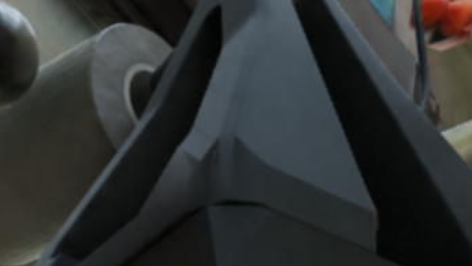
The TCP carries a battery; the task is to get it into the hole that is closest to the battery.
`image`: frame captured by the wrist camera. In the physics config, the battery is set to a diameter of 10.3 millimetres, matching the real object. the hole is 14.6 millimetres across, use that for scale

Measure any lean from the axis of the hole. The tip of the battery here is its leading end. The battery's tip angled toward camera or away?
away
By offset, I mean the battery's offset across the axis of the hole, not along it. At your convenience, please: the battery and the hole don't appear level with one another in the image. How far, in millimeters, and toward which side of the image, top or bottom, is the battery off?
Toward the top, 1 mm
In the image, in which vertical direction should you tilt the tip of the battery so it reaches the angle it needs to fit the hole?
Up
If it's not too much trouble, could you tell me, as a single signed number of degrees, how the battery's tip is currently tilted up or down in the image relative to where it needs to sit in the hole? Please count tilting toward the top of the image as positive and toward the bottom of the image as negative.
-13.6°
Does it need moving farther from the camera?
No.
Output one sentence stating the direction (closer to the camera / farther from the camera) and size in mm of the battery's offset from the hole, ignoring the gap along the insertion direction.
The battery is 4 mm farther from the camera.
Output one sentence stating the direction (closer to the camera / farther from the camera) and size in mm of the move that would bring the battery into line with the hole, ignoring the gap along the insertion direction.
Move it 4 mm closer to the camera.
